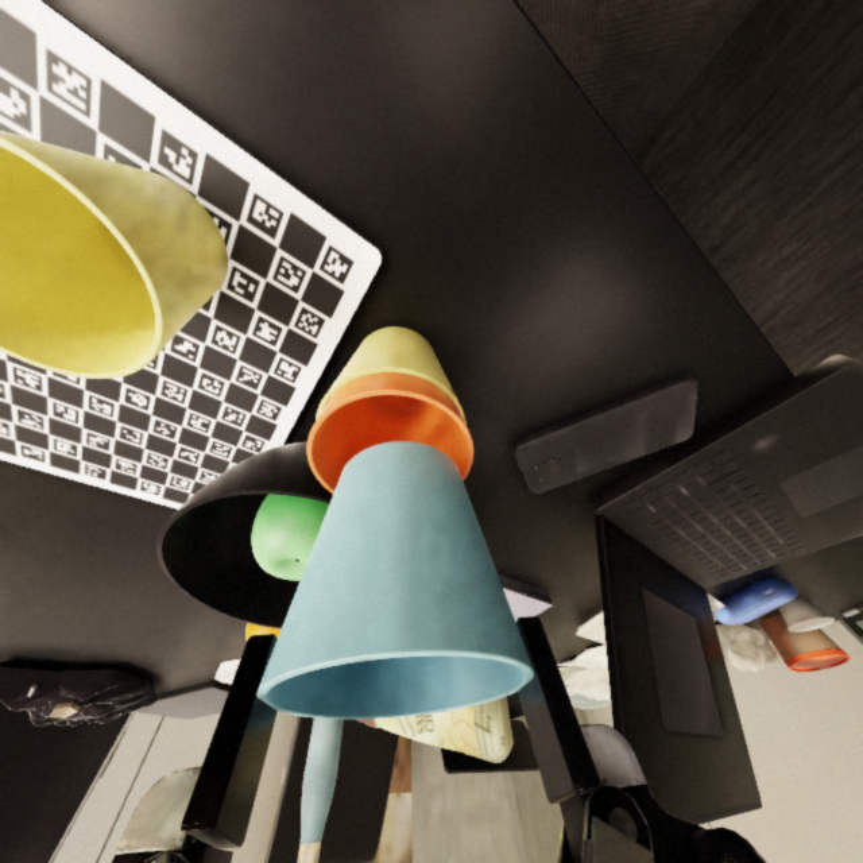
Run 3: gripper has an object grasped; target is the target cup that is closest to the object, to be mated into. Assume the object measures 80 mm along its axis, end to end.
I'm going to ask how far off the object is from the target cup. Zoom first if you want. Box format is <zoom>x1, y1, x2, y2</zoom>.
<zoom>120, 320, 570, 770</zoom>
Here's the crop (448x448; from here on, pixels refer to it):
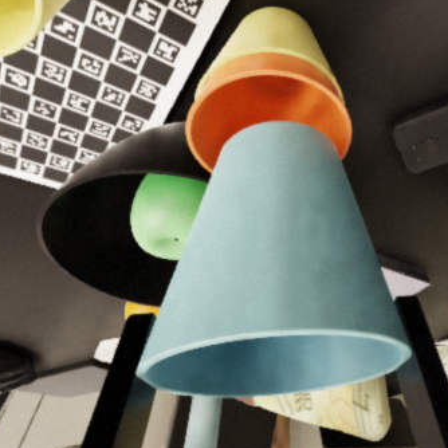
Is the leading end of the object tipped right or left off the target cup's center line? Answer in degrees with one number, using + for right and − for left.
-1
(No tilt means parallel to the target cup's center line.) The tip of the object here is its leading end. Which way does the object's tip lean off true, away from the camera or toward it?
Toward
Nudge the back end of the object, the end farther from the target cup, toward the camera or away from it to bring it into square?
Toward the camera
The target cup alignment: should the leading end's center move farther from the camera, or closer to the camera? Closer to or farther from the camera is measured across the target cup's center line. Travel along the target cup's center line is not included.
closer
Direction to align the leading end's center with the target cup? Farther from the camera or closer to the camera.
closer
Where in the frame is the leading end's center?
(280, 162)
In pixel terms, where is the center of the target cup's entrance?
(270, 140)
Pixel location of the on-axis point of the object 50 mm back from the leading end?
(279, 266)
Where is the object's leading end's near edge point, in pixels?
(282, 118)
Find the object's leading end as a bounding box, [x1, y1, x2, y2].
[220, 119, 338, 196]
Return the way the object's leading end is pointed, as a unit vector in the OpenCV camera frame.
[-0.07, -0.65, 0.76]
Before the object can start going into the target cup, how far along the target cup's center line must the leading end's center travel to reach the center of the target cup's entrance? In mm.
3.6 mm
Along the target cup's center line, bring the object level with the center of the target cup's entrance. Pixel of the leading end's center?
(280, 156)
